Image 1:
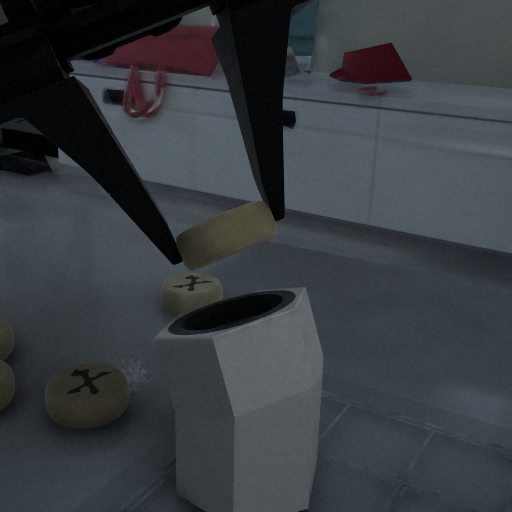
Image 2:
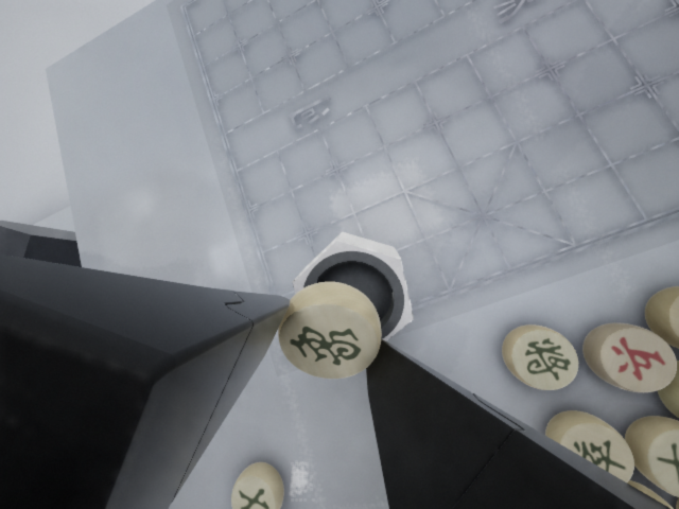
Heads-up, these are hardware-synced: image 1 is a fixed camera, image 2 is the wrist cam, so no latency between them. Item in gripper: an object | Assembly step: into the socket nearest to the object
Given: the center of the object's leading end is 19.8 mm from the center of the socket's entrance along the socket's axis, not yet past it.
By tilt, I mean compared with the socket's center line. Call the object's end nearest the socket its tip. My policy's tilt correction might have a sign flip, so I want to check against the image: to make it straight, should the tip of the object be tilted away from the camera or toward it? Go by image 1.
The tip should be tilted away from the camera.
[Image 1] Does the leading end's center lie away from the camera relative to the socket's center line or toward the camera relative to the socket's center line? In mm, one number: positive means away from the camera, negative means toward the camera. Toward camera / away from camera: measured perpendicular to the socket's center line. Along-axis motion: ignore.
2.8
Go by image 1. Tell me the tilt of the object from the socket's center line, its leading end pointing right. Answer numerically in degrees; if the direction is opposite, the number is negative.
8
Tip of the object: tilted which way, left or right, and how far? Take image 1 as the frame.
8° to the right
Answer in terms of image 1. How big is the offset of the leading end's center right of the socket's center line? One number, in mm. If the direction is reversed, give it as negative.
6.2
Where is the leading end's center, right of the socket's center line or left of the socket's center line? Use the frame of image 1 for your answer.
Right
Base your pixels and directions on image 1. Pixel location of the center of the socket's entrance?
(231, 311)
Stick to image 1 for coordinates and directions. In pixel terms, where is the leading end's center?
(234, 253)
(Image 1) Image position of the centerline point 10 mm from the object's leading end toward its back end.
(223, 227)
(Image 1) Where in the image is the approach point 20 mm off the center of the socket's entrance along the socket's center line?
(217, 258)
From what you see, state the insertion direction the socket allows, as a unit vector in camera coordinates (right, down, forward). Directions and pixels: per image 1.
[0.25, 0.96, 0.15]
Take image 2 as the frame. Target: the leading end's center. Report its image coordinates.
(331, 318)
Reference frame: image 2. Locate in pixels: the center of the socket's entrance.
(352, 301)
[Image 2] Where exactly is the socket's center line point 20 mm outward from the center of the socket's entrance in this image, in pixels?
(349, 321)
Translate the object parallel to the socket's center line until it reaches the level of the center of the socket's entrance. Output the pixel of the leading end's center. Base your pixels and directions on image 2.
(337, 299)
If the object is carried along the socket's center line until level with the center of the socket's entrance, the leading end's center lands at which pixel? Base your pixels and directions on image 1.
(248, 305)
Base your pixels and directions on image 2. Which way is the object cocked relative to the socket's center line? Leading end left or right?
Left
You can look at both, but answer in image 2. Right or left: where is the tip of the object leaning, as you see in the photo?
left
